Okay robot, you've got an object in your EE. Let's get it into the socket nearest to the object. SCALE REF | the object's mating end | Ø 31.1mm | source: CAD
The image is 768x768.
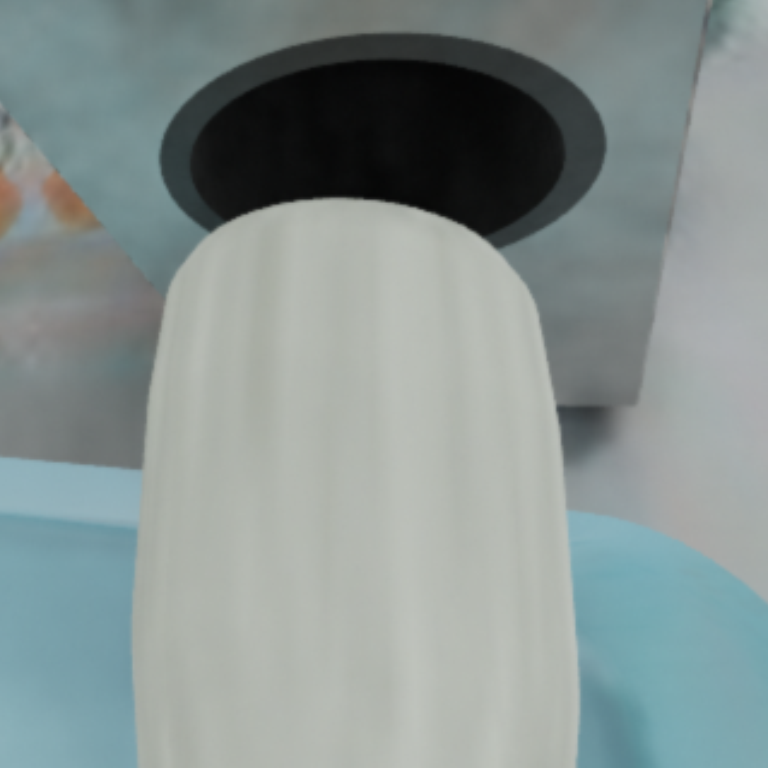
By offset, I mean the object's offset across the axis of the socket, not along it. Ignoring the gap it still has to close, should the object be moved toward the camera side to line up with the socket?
Yes
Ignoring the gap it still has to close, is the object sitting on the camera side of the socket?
No
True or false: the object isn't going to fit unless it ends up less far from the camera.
True
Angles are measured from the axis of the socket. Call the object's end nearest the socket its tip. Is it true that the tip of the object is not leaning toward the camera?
Yes
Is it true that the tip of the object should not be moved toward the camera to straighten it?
No
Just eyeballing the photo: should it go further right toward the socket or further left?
It should go further right.
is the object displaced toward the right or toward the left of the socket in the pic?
toward the left
